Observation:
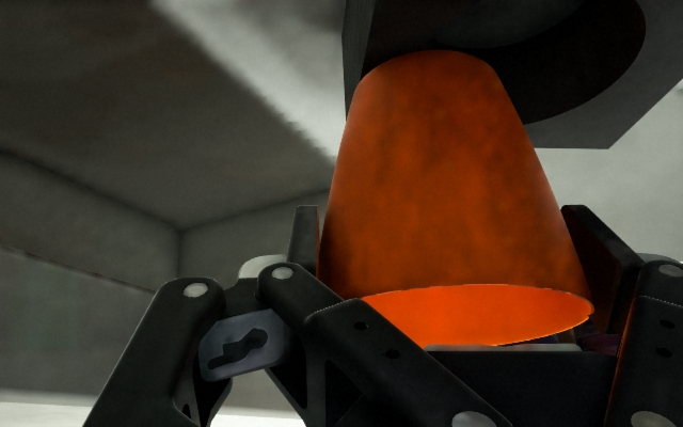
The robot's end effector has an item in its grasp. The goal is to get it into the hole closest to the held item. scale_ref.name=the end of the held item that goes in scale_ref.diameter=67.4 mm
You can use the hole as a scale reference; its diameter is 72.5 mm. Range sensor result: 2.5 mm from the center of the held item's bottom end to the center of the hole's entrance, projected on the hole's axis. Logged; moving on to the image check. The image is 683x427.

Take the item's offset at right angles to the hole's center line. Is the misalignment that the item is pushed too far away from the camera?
Yes
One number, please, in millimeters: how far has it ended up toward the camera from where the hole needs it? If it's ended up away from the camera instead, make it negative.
-1 mm
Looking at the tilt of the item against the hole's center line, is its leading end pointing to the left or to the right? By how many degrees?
Right, 1 deg
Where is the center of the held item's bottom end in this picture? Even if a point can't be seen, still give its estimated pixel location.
[425, 98]
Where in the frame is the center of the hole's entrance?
[523, 67]
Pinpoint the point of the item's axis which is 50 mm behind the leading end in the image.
[437, 230]
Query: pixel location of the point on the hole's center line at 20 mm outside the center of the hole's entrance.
[534, 118]
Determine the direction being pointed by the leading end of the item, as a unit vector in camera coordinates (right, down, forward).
[-0.01, -0.91, 0.42]
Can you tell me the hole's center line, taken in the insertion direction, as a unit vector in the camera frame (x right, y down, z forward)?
[-0.04, -0.91, 0.41]
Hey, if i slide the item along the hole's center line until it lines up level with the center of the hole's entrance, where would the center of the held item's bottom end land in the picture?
[424, 92]
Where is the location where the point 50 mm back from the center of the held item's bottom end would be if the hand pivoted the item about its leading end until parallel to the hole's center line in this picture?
[441, 231]
